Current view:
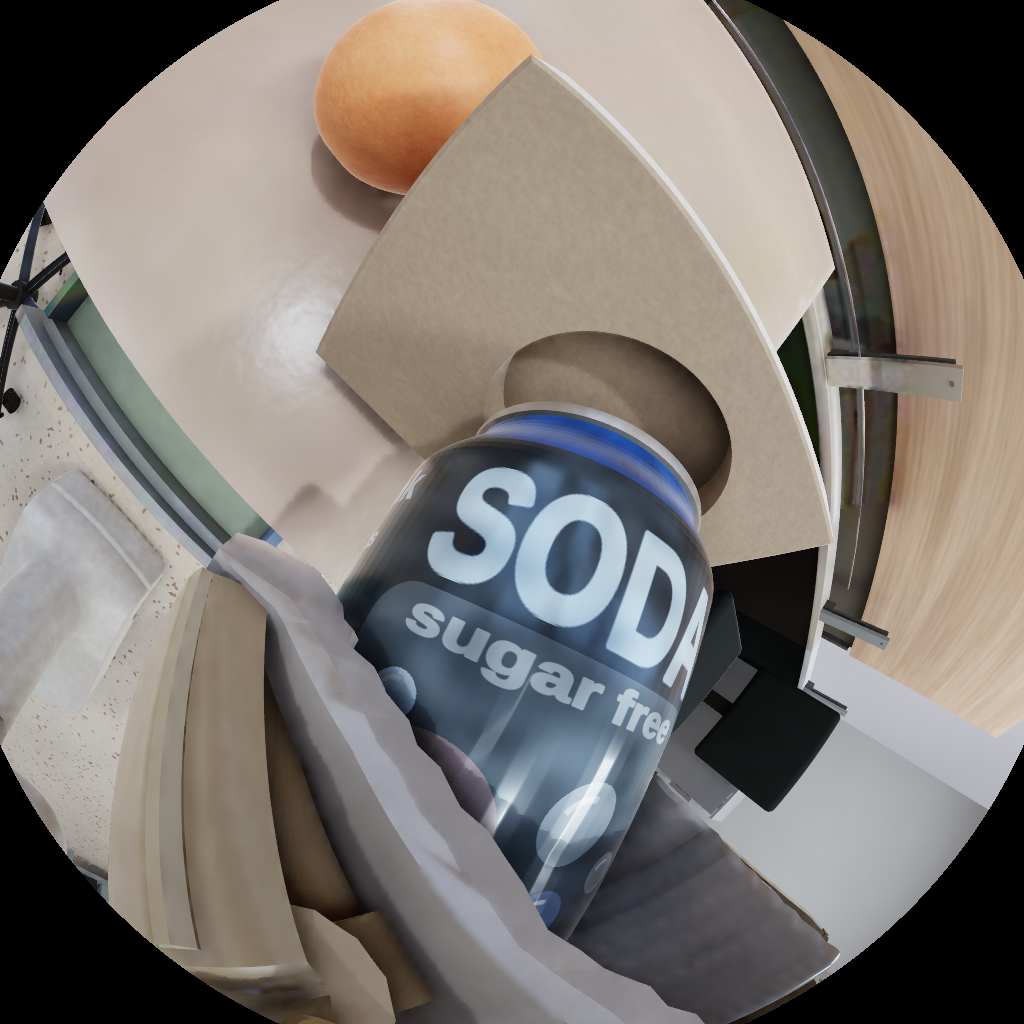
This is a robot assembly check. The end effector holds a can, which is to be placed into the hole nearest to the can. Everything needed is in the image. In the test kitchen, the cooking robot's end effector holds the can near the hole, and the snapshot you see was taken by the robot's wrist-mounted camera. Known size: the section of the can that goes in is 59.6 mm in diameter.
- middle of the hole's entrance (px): (600, 452)
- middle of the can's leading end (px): (582, 493)
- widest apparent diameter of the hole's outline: 256 px
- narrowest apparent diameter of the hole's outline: 194 px
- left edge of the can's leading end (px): (476, 449)
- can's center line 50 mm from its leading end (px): (483, 705)
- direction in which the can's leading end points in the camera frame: [0.42, -0.79, 0.45]
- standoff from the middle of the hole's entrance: 9.2 mm
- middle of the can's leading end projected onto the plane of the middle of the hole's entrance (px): (593, 467)
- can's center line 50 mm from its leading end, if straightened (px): (488, 704)
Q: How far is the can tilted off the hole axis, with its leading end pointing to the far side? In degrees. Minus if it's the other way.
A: -8
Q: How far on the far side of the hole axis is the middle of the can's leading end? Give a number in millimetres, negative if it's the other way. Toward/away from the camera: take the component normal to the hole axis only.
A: 5.3
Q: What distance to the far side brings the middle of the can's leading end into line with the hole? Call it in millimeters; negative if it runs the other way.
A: -5.3
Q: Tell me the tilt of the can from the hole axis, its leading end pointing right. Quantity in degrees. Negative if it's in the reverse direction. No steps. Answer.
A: 1
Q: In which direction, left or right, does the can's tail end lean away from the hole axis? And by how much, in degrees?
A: left, 1°
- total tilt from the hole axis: 8°
